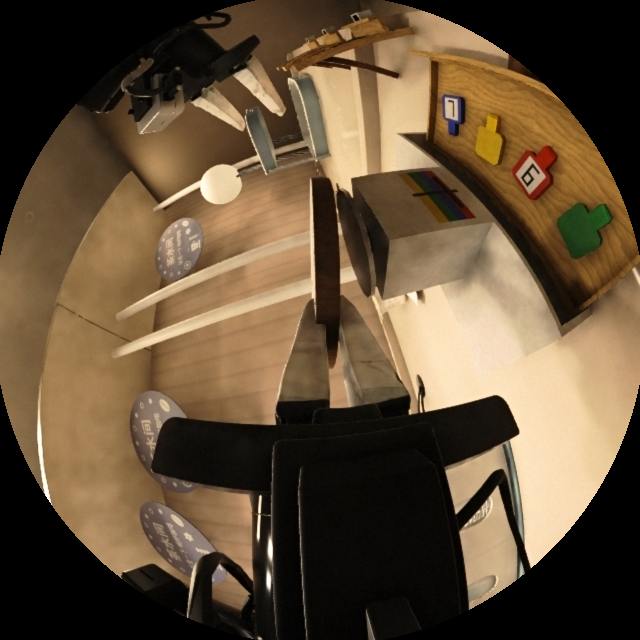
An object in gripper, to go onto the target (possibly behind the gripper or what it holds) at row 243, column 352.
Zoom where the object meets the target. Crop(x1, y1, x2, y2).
crop(210, 100, 500, 390)
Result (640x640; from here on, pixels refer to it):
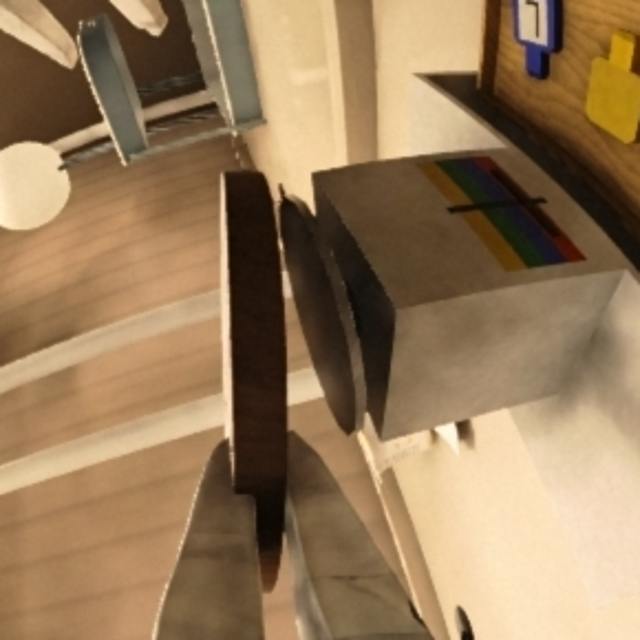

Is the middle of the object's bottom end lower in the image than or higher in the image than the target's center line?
lower

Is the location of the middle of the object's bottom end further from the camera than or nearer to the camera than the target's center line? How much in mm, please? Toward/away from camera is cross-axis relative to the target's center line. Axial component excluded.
Can't tell exactly from this view: somewhere between 7.0 mm further and 25.0 mm further. I'd look again from closer, or from another side.

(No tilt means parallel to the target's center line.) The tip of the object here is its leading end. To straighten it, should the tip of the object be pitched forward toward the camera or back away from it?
The tip should be pitched forward toward the camera.

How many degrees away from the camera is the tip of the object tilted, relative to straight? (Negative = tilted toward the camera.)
3.3°

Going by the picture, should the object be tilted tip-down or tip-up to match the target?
tip-up

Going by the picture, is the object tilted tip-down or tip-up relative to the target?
tip-down

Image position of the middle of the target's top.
(314, 316)

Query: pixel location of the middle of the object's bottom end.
(259, 382)

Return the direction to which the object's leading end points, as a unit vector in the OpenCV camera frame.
[1.00, -0.03, 0.04]

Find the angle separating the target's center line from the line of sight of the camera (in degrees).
81.1

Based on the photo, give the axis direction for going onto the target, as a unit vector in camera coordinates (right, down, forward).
[0.96, -0.27, -0.07]

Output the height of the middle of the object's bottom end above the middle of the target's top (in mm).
21.8

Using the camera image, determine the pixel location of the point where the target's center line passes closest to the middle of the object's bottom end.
(246, 335)

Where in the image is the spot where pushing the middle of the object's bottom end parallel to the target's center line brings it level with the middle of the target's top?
(322, 365)
